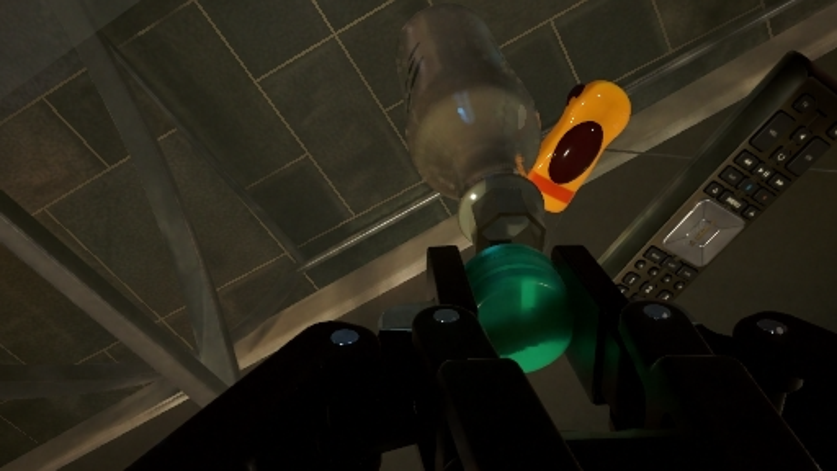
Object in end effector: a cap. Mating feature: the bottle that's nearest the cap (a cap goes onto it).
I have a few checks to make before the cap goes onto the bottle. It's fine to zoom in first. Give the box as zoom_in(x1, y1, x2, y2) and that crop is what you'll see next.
zoom_in(330, 110, 640, 420)
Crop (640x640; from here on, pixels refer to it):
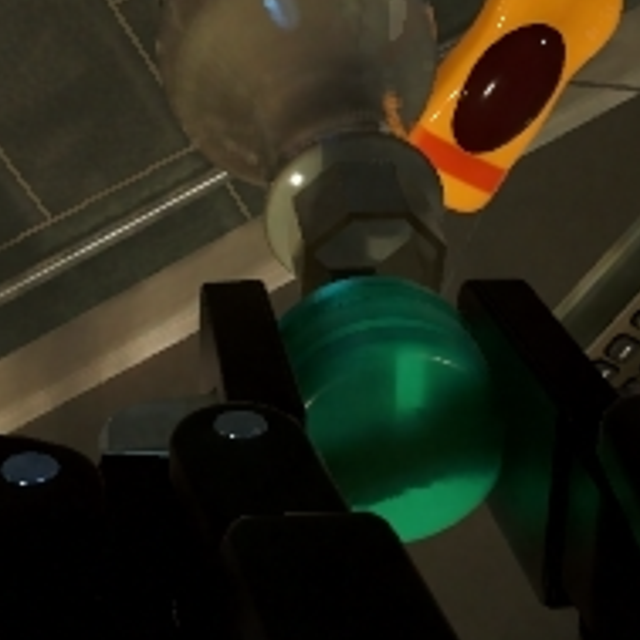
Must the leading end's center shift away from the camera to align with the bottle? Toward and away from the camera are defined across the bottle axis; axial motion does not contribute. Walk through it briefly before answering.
Leading end at (365, 372), bottle at (373, 272)
Gap along the axis ≈ 29.6 mm
Pushed straight on, it lands at (324, 235)
Its miss has a component of 49.2 px toward the camera
Scale that way ≈ 6.06 px/mm
Offset = 49.2 / 6.06 = 8.1 mm
So: Yes
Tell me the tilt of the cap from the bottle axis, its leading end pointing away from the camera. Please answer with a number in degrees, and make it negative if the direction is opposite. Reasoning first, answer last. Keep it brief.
If it were straight, the cap would be seen about 40° from end-on
It's seen about 32° from end-on
Its tail end leans 40 - 32 = 8° toward the camera, so its leading end points away from the camera
So: 8
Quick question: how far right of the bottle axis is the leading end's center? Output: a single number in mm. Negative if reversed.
-4.7
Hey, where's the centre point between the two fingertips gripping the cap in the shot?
(358, 351)
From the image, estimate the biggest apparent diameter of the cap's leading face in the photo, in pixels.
224
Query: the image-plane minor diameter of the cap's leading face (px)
188
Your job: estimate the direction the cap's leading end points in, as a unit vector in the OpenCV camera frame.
[-0.05, -0.44, 0.90]
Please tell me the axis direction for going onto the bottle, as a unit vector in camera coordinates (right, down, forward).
[-0.08, -0.55, 0.83]
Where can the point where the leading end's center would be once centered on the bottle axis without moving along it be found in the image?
(420, 410)
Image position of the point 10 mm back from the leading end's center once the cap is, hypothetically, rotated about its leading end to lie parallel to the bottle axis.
(382, 428)
